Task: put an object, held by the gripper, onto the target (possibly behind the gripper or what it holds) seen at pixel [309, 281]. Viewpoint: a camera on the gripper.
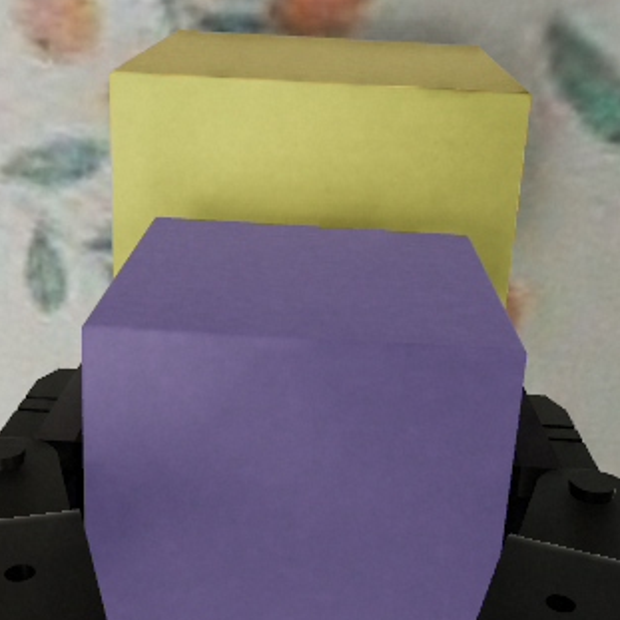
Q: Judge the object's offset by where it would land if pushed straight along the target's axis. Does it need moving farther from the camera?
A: No.

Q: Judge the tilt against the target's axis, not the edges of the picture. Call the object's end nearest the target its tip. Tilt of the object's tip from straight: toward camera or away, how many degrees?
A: Away, 2°
